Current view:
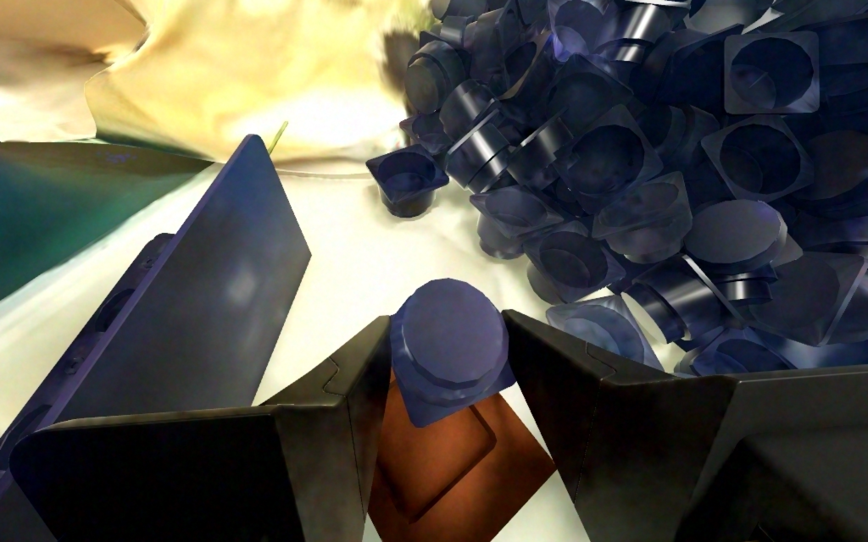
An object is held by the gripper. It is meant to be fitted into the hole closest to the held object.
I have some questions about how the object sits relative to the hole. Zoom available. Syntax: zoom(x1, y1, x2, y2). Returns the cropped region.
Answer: zoom(220, 112, 650, 542)
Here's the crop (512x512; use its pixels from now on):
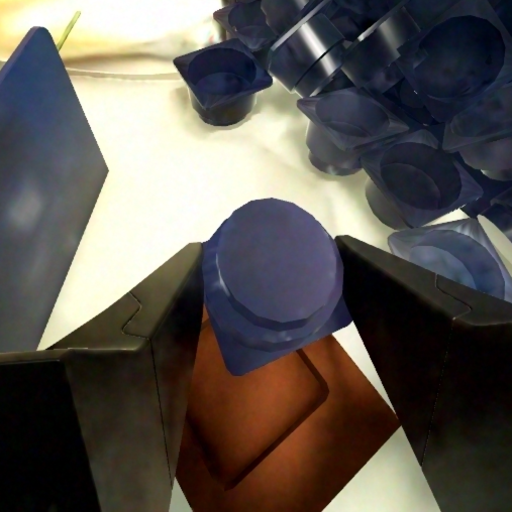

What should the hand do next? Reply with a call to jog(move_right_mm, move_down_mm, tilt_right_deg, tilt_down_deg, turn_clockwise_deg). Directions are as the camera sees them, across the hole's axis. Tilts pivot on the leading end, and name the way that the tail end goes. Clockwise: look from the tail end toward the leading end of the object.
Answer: jog(-8.5, 26.6, 0, 1, -14)

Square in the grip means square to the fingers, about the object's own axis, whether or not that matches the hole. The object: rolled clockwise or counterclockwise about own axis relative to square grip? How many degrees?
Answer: Counterclockwise, 19°
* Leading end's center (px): (268, 284)
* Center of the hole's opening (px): (240, 377)
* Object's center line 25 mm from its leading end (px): (275, 259)
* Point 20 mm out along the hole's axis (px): (241, 374)
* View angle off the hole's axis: 2°
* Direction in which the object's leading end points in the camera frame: [-0.04, 0.51, 0.86]

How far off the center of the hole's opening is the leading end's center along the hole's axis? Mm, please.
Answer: Hard to tell when looking along the axis: roughly 11 to 25 mm. A look from the side would settle it.
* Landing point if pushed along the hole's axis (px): (265, 295)
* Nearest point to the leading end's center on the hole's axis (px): (241, 375)
